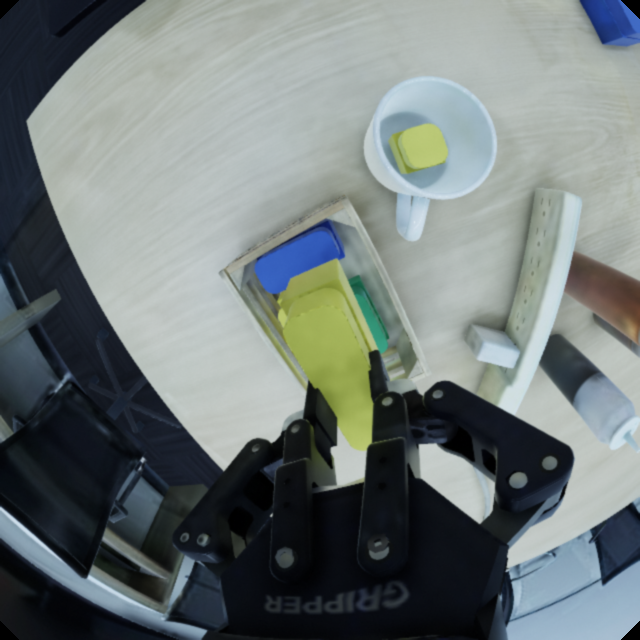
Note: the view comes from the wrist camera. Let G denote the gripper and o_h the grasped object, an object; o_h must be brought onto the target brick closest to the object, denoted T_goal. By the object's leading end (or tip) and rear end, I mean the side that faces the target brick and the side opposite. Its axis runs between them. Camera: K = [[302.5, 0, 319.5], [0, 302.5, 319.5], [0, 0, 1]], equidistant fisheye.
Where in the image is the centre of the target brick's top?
[361, 328]
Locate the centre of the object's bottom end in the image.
[344, 333]
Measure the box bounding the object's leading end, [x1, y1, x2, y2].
[289, 257, 390, 392]
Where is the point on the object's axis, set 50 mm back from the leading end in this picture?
[348, 381]
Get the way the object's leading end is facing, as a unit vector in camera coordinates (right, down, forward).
[0.04, -0.44, 0.90]
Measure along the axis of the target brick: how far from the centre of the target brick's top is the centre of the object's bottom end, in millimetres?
51.6 mm
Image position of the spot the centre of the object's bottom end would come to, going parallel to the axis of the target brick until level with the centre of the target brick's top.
[343, 303]
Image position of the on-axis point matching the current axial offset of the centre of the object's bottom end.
[366, 363]
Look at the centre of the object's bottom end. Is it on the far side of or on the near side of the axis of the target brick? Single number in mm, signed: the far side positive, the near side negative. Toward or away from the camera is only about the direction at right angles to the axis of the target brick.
-24.2
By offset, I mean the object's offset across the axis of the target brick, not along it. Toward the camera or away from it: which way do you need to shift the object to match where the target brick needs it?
Away
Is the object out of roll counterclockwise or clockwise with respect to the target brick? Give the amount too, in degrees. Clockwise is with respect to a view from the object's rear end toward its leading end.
Clockwise, 4°
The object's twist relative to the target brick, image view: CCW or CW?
CW
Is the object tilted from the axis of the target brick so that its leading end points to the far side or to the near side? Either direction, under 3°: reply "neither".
neither
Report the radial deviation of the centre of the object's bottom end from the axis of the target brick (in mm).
27.2 mm
